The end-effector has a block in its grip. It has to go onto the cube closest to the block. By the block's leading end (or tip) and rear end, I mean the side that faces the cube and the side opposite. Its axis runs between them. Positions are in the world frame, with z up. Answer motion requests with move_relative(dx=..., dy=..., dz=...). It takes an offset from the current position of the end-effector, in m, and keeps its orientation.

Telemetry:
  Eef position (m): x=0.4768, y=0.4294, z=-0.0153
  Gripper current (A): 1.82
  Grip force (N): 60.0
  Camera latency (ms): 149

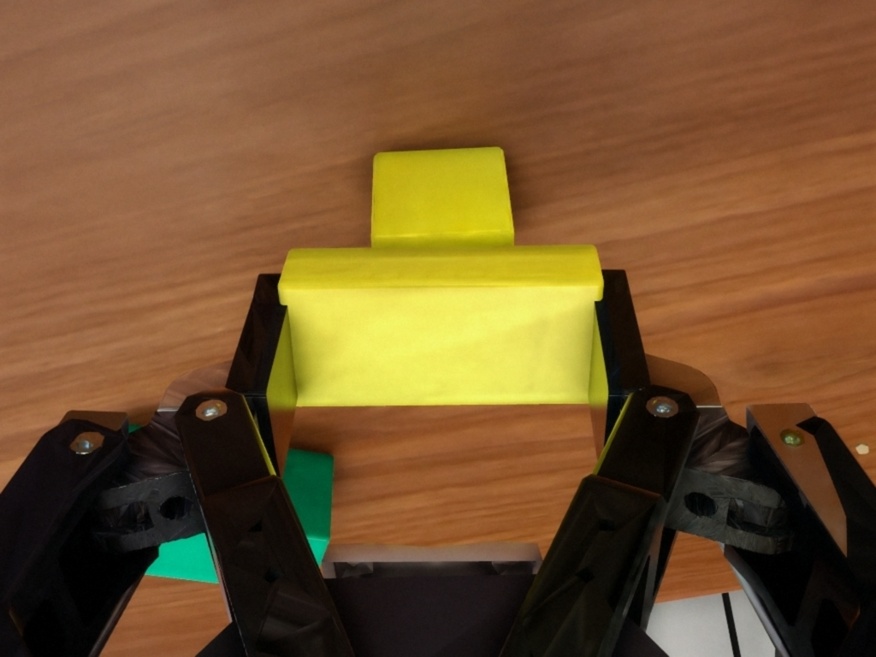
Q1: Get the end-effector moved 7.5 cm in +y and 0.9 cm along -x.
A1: move_relative(dx=-0.0090, dy=0.0750, dz=0.0000)
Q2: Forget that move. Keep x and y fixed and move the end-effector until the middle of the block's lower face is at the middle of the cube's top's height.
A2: move_relative(dx=0.0000, dy=0.0000, dz=-0.0059)
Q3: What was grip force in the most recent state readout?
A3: 60.0 N
